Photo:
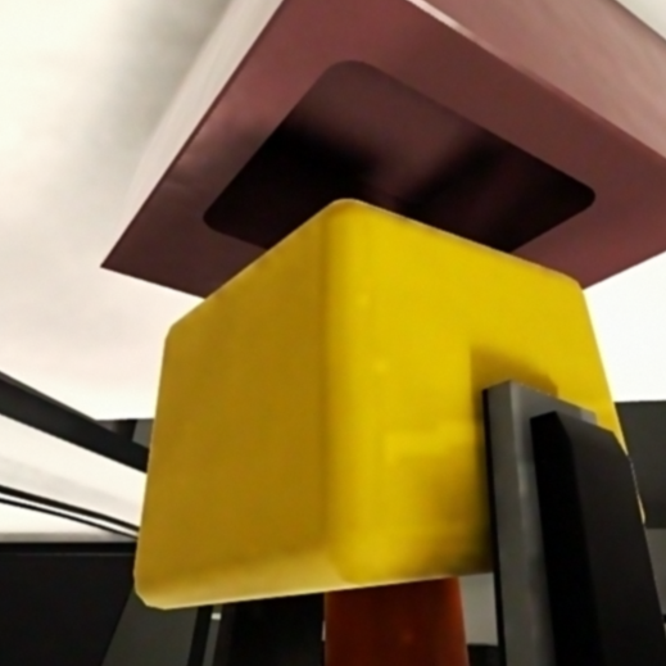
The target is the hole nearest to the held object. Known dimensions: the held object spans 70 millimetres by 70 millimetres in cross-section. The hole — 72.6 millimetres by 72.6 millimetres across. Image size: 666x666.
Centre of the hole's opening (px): (391, 211)
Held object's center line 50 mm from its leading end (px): (389, 551)
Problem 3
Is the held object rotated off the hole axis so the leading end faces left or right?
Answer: Left
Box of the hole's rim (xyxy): [194, 48, 607, 304]
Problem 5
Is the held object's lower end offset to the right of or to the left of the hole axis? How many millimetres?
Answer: Left, 3.1 mm
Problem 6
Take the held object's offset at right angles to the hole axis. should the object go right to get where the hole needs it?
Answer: yes
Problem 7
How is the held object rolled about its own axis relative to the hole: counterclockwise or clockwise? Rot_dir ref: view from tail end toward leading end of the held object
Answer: Clockwise
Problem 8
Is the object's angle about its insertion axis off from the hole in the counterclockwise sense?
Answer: No.
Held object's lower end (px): (373, 295)
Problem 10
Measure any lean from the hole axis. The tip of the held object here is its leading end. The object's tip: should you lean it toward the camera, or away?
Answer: away
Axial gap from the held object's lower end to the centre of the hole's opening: 21.5 mm
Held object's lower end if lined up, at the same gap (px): (387, 289)
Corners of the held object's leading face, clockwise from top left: (172, 318), (341, 187), (575, 273), (391, 357)
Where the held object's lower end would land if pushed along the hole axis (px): (378, 217)
